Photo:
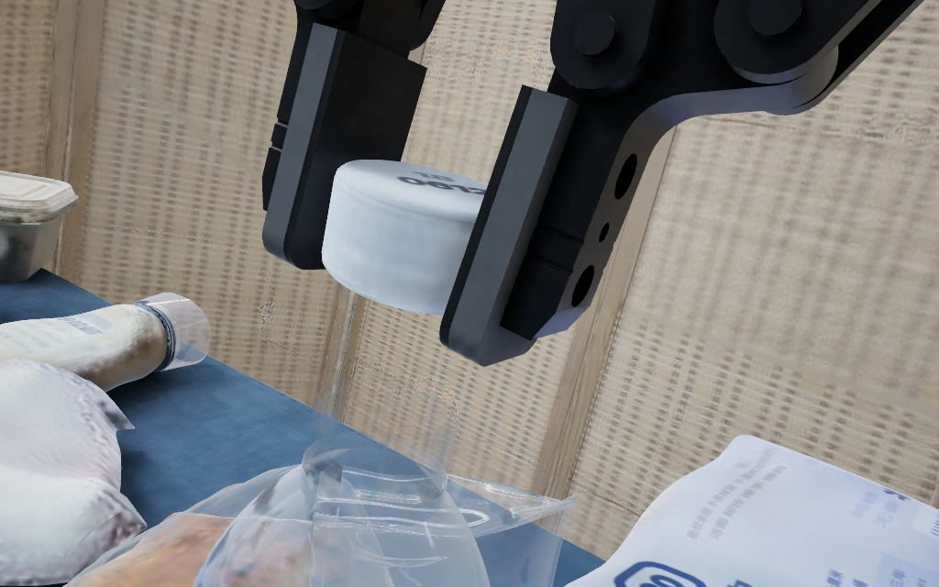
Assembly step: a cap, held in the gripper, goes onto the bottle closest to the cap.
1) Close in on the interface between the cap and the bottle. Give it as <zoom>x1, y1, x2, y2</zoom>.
<zoom>200, 130, 600, 530</zoom>
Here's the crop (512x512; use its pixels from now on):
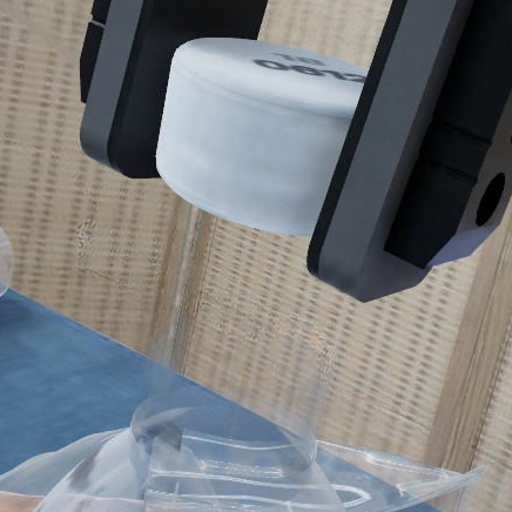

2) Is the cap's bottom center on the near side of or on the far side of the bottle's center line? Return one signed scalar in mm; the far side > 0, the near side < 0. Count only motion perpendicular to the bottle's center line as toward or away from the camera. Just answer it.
0

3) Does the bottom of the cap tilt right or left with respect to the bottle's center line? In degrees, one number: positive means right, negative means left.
-1

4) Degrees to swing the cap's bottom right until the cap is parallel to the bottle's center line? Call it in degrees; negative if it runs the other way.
1

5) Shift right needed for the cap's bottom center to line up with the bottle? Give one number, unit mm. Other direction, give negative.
0

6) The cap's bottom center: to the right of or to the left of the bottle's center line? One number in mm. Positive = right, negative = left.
0

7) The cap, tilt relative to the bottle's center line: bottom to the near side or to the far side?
Far side
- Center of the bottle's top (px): x=242, y=350
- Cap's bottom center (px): x=273, y=189
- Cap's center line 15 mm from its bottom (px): x=298, y=77
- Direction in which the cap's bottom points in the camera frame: [-0.24, 0.91, 0.35]
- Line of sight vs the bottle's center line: 66°
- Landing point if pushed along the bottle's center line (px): x=240, y=350
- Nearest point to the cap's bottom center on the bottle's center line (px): x=275, y=189
